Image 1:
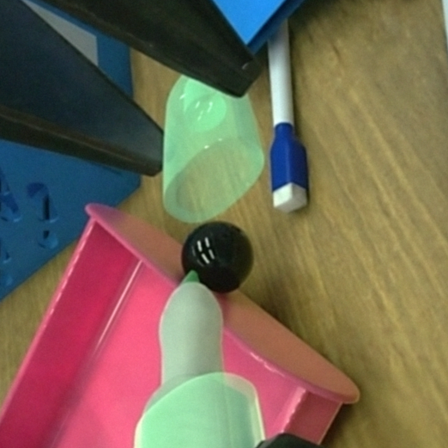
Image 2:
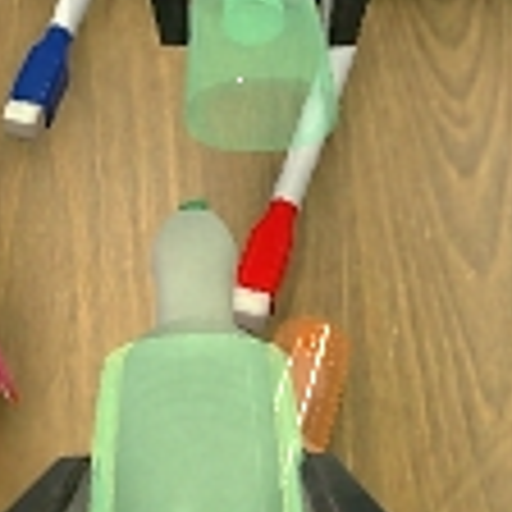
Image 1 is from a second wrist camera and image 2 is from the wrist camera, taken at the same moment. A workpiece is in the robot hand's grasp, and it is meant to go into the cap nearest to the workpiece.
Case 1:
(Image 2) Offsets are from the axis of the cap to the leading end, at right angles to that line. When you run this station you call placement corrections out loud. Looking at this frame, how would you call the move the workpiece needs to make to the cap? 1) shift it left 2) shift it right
2
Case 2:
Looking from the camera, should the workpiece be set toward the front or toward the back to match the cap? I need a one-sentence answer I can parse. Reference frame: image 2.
It should be set toward the front.
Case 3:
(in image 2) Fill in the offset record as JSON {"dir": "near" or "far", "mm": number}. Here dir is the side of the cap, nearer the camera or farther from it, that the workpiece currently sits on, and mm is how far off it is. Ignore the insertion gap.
{"dir": "far", "mm": 1}
